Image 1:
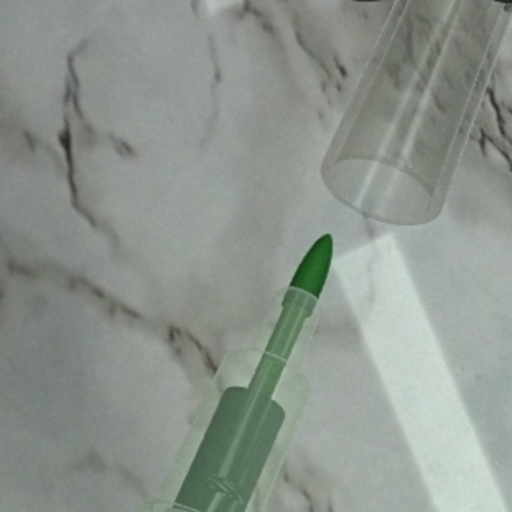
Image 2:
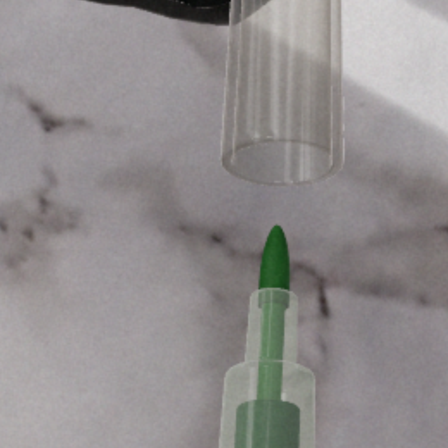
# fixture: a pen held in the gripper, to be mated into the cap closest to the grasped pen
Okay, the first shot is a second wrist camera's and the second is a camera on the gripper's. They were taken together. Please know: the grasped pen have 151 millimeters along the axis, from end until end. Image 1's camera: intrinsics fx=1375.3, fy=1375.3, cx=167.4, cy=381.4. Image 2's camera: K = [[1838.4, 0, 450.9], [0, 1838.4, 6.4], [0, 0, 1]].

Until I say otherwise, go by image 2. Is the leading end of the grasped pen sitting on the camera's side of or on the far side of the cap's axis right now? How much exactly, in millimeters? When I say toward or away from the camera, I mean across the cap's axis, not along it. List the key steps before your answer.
Image 2: leading end at (277, 224), cap at (282, 163)
Image 1: leading end at (329, 234), cap at (379, 190)
Let g be the gap along the axis, d the offset away from image 2's camera, and s the offset to the right in image 2
s ≈ -0.3 mm
In image 2 it looks 5.3 mm out along the axis: 0.92 g + 0.4 d = 5.3
In image 1 it looks -2.5 mm across the axis (right is positive): -0.72 d + 0.7 s = -2.5
Solving: g = 4.4 mm, d = 3.2 mm
Final answer: far side, 3.2 mm

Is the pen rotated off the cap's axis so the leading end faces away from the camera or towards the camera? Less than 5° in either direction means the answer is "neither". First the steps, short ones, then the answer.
If it were straight, the pen would be seen about 68° from end-on
It's seen about 68° from end-on
Its back end leans 68 - 68 = 0°
Final answer: neither

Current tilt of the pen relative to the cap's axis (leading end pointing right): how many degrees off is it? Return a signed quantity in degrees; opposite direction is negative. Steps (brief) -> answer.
Leading end at (277, 224)
10 mm back along its center line: (271, 337)
If it were straight, that would be at (274, 337)
The difference has a component of 2.7 px left
At about 12.1 px/mm, that's 2.7 / 12.1 = 0.2 mm
Its back end leans asin(0.2 / 10) = 1° that way, so its leading end points right
Final answer: +1
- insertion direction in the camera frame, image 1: [0.39, -0.87, 0.30]
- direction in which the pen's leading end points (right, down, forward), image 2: [0.00, -0.88, 0.48]
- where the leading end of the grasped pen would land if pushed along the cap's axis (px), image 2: (278, 177)
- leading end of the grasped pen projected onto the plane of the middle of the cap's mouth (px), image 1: (347, 189)
